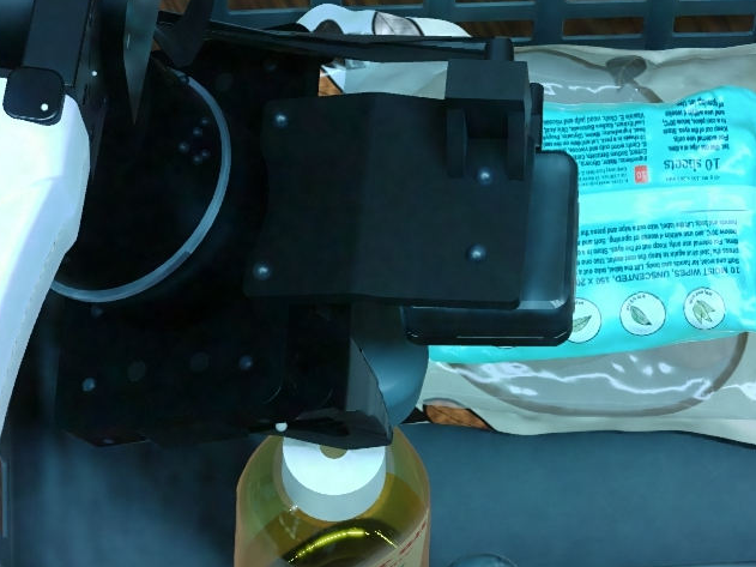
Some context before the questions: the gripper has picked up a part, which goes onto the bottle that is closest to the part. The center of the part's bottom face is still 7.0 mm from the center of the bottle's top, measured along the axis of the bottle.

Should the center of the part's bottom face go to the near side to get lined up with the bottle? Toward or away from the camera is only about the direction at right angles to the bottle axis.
Yes
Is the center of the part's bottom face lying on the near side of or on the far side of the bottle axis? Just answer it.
Far side
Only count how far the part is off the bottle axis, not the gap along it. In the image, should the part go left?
Yes
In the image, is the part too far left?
No
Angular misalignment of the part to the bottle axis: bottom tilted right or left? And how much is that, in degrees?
5 degrees left
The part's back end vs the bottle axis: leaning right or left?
Right
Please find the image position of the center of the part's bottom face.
[360, 376]
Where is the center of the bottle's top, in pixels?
[334, 444]
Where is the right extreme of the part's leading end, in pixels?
[422, 380]
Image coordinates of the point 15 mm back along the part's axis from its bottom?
[365, 357]
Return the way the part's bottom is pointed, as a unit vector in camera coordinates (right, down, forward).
[-0.11, 0.37, 0.92]
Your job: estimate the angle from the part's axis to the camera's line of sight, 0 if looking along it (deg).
21
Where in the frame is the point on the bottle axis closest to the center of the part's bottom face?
[334, 436]
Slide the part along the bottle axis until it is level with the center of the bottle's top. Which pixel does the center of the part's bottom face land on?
[359, 385]
